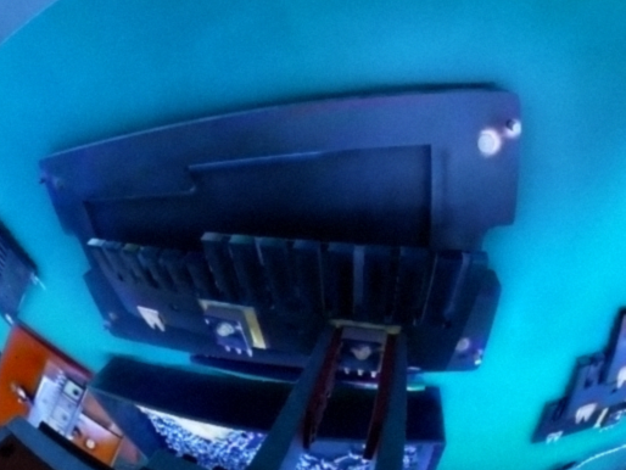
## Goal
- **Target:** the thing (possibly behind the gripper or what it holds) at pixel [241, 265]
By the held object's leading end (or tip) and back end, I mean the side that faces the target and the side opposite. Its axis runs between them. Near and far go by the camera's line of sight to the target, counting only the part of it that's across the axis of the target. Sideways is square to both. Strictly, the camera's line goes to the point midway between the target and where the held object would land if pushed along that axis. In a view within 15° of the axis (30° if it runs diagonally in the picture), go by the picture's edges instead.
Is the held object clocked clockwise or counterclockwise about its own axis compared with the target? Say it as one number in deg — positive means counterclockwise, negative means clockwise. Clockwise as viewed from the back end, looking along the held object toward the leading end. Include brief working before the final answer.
Across its leading end, its midline runs from (112, 273) to (463, 321)
Matched to the target, that would run from (115, 279) to (466, 313)
So it's rolled about 3° clockwise
=> -3
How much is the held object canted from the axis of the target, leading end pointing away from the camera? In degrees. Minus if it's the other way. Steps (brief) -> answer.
If it were straight, the held object would be seen about 44° from end-on
It's seen about 55° from end-on
Its back end leans 55 - 44 = 11° away from the camera, so its leading end points towards the camera
=> -11
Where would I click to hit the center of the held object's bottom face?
(255, 300)
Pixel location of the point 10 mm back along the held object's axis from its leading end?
(246, 320)
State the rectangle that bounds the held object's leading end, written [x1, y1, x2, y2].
[93, 232, 485, 366]
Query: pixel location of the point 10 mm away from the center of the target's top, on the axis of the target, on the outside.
(233, 279)
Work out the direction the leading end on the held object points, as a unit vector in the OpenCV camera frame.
[0.38, -0.59, 0.71]
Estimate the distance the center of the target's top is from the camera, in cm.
14.3 cm
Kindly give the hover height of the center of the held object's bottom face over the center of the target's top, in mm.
13.4 mm
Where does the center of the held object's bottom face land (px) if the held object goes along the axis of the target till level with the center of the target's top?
(265, 280)
